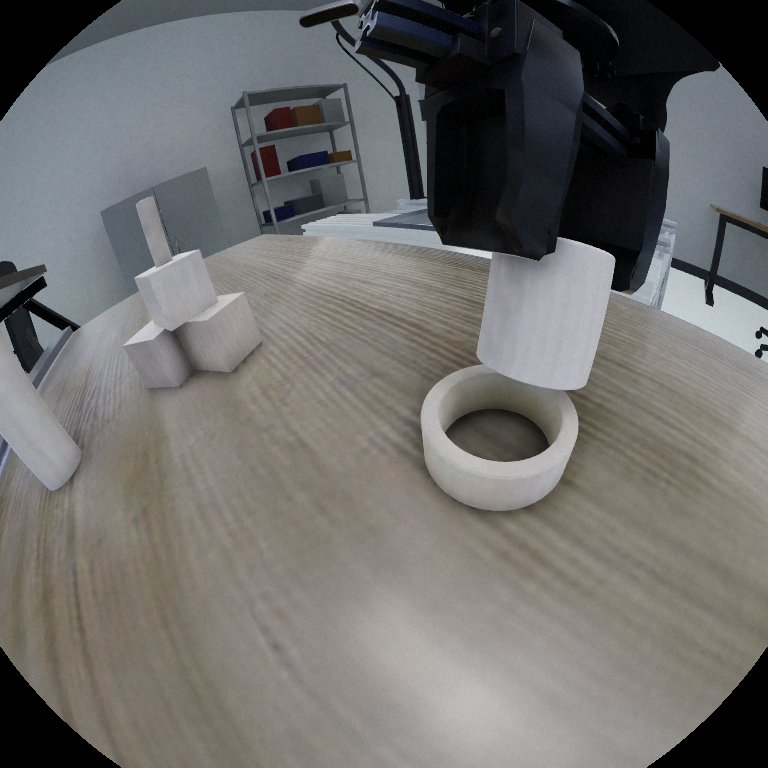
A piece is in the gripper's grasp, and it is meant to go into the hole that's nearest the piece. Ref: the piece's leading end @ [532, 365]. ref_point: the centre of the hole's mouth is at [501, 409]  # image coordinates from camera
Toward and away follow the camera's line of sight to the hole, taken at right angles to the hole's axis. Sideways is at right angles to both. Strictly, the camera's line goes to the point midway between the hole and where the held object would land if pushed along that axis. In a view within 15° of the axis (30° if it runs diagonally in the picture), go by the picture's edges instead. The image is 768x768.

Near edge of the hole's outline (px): [490, 459]
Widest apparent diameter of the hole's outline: 124 px
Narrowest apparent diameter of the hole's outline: 88 px
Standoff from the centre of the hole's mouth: 9.6 mm
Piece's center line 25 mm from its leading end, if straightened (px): [542, 267]

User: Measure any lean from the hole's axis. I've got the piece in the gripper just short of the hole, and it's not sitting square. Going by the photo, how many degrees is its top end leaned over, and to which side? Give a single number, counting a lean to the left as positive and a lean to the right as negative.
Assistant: -6°

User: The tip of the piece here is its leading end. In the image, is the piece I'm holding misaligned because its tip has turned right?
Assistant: No
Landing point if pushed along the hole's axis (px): [527, 394]

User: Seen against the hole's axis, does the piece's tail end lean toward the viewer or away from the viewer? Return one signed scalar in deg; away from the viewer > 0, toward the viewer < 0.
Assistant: 18

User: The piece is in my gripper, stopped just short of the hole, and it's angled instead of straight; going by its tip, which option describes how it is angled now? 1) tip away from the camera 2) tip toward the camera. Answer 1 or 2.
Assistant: 2

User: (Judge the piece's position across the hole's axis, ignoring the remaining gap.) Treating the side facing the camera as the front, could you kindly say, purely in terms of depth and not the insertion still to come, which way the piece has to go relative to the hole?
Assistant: Toward the front

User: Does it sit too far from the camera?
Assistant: Yes.
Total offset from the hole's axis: 9.6 mm
